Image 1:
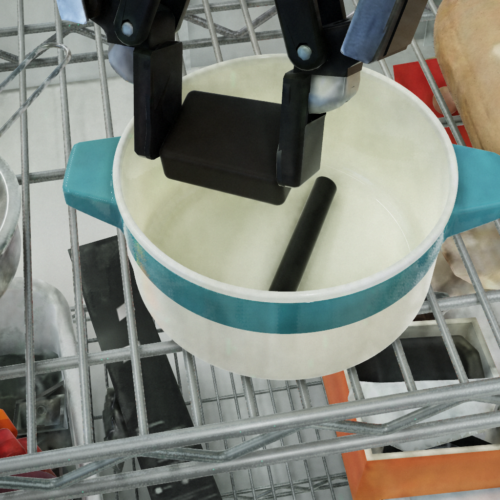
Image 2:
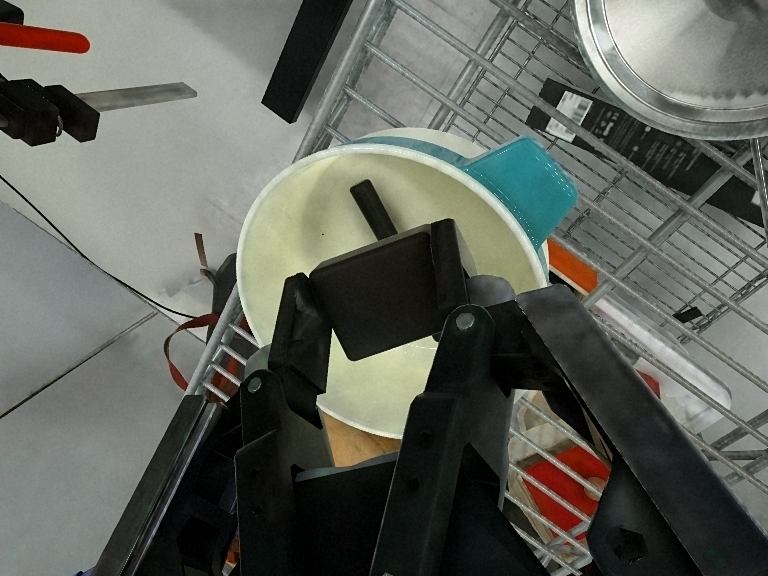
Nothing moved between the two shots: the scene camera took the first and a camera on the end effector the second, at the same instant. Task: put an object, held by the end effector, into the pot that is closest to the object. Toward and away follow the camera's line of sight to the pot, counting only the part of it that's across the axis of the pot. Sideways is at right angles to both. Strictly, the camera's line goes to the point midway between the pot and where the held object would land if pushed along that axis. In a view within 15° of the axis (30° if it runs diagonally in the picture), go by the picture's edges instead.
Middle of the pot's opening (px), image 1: [285, 160]
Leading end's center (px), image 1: [238, 159]
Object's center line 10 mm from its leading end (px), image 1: [234, 138]
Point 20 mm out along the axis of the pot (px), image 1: [286, 118]
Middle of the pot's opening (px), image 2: [377, 312]
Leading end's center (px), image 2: [395, 285]
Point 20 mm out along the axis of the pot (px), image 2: [358, 340]
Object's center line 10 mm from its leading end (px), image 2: [387, 295]
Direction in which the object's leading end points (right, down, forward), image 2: [0.27, -0.37, 0.89]
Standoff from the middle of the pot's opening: 4.5 mm
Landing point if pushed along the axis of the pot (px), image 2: [398, 279]
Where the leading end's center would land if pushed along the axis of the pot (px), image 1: [238, 168]

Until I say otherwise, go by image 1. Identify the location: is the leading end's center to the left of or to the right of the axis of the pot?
Left

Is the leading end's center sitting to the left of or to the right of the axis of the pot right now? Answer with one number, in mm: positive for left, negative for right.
+17.1

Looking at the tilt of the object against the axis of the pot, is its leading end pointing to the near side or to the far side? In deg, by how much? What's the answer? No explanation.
1° to the far side

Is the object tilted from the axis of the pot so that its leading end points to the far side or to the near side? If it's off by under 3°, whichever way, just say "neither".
neither

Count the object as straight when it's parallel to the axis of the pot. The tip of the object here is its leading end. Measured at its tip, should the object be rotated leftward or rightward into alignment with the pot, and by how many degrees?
Leftward, 5°

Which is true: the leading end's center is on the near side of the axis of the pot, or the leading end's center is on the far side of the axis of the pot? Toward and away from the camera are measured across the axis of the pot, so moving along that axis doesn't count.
Near side

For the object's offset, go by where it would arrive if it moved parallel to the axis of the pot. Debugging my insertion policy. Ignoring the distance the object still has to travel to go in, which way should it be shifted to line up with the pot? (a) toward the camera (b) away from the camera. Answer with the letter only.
b

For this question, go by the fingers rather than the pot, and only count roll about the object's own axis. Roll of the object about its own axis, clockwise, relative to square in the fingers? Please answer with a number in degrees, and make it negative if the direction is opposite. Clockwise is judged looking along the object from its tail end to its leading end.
-1
